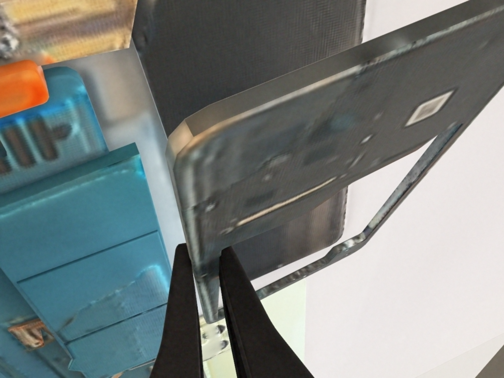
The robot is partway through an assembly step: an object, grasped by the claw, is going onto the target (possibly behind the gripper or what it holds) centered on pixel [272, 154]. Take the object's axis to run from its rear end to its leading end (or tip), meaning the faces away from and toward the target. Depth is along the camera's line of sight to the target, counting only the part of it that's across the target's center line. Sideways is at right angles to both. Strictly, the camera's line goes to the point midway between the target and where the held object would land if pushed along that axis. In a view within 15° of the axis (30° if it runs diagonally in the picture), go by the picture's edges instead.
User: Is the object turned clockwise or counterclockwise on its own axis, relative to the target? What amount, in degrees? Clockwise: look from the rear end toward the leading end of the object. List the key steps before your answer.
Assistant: Across its leading end, its midline runs from (192, 273) to (421, 165)
Matched to the target, that would run from (192, 273) to (422, 164)
So it's rolled about 1° clockwise
Final answer: clockwise, 1 degree
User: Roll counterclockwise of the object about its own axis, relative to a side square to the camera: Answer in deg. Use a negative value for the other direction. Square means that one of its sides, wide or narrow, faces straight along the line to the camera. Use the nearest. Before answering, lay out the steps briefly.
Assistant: Across its leading end, its midline runs from (192, 273) to (421, 165)
Square to the camera, that would run from (202, 281) to (432, 147)
So it's rolled about 20° clockwise
Final answer: -20
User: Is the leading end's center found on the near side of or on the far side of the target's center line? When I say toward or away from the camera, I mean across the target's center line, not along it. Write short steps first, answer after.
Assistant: Leading end at (314, 215), target at (272, 154)
Gap along the axis ≈ 33.5 mm
Pushed straight on, it lands at (270, 149)
Its miss has a component of 5.2 px to the near side
Scale that way ≈ 1.8 px/mm
Offset = 5.2 / 1.8 = 2.9 mm
Final answer: near side
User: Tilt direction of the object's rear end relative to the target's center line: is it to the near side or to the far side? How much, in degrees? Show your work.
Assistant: Leading end at (314, 215)
10 mm back along its center line: (330, 242)
If it were straight, that would be at (330, 238)
The difference has a component of 4.8 px to the far side
At about 1.57 px/mm, that's 4.8 / 1.57 = 3.1 mm
Its rear end leans asin(3.1 / 10) = 18° that way, so its leading end points to the near side
Final answer: far side, 18 degrees
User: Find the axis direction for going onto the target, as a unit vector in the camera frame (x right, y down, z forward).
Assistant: [-0.40, -0.67, 0.62]
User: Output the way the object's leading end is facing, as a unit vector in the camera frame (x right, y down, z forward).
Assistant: [-0.45, -0.82, 0.35]
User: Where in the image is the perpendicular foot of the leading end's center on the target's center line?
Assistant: (316, 219)
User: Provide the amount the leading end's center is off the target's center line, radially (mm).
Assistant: 2.9 mm
